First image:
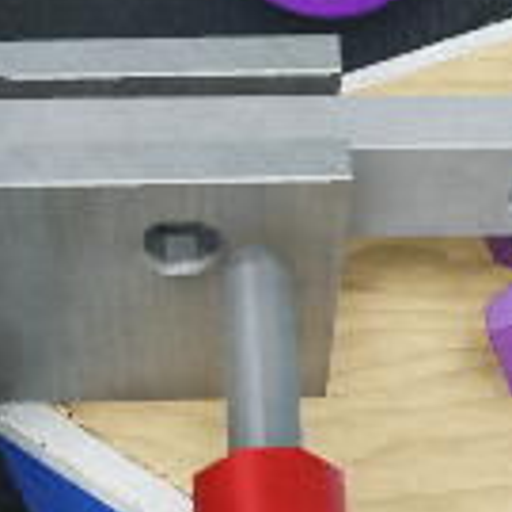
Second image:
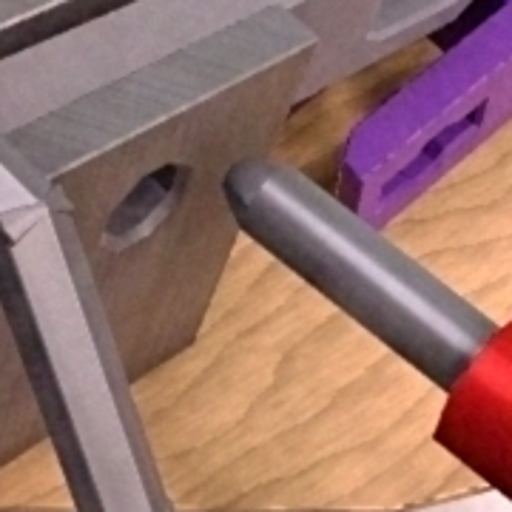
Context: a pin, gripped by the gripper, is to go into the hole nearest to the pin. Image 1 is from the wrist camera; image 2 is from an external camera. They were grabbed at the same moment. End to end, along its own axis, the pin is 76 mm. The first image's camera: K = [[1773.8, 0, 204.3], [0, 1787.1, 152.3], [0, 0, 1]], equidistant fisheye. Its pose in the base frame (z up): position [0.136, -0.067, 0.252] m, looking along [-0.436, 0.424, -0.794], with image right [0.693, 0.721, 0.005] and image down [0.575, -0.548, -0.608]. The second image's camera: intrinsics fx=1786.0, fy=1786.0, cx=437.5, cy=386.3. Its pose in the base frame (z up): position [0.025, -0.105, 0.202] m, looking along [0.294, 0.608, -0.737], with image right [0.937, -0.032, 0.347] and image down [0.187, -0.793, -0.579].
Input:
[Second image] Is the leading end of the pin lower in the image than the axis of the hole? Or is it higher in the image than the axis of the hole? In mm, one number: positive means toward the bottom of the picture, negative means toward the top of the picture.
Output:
-8.3
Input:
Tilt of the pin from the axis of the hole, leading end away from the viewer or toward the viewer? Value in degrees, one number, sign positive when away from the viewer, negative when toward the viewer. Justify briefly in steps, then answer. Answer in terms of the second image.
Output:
If it were straight, the pin would be seen about 70° from end-on
It's seen about 64° from end-on
Its tail end leans 70 - 64 = 6° toward the viewer, so its leading end points away from the viewer
Answer: +6
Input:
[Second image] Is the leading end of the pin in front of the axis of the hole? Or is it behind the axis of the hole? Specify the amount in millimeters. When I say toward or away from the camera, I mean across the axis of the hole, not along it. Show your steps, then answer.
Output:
The second image: leading end at [235, 173], hole at [146, 205]
The first image: leading end at [253, 254], hole at [181, 247]
Let g be the gap along the axis, d the offset away from the second image's camera, and s the offset downward in the second image
s ≈ -8.3 mm
In the second image it looks 4.0 mm out along the axis: 0.93 g + 0.37 d + 0.01 s = 4.0
In the first image it looks 8.6 mm across the axis (right is positive): 0.64 d - 0.77 s = 8.6
Solving: g = 3.0 mm, d = 3.5 mm
Answer: 3.5 mm behind
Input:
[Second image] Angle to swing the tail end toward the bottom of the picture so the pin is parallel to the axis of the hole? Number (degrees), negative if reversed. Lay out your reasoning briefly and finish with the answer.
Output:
Leading end at [235, 173]
30 mm back along its center line: [464, 352]
If it were straight, that would be at [451, 378]
The difference has a component of 27.1 px toward the top of the picture
At about 10.53 px/mm, that's 27.1 / 10.53 = 2.6 mm
Its tail end leans asin(2.6 / 30) = 5° that way, so its leading end points toward the bottom of the picture
Answer: +5
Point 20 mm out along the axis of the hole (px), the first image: [184, 391]
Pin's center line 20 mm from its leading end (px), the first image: [261, 389]
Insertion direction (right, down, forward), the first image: [-0.02, -0.80, 0.60]
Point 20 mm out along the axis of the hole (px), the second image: [289, 343]
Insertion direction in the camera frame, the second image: [-0.71, -0.68, 0.19]
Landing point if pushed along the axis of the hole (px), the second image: [214, 153]
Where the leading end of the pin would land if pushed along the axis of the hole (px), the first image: [252, 233]
